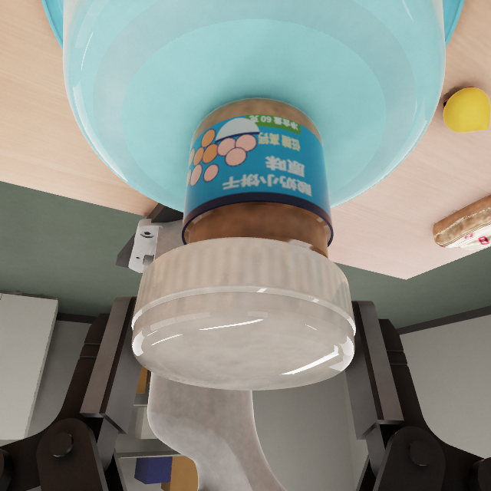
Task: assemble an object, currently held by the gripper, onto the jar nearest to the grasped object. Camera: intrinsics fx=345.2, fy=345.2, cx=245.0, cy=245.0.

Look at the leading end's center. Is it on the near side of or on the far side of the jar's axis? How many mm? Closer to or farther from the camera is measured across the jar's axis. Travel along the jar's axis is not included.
26 mm to the near side
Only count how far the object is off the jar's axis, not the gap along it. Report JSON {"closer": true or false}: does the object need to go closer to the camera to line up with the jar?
{"closer": false}
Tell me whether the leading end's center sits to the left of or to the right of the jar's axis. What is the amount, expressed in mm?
5 mm left
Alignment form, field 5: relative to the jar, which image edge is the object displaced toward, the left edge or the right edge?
Left edge
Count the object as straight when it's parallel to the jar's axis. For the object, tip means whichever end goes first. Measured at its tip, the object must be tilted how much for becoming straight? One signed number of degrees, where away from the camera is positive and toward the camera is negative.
-9°
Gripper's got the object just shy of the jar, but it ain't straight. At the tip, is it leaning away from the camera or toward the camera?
Away
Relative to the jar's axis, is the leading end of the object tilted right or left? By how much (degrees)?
1° right
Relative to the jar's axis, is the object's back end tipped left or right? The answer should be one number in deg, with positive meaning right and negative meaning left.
-1
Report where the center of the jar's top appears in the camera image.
[257, 268]
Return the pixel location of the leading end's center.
[244, 296]
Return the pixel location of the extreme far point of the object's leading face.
[245, 333]
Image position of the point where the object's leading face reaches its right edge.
[345, 297]
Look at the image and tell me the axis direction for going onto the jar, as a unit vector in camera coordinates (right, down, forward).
[0.00, -0.90, 0.44]
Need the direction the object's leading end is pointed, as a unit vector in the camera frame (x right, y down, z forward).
[0.02, -0.82, 0.57]
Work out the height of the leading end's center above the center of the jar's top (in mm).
21
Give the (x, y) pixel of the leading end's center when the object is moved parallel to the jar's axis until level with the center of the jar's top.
[244, 242]
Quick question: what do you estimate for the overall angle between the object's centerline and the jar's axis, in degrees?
9
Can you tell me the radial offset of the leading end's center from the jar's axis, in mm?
26
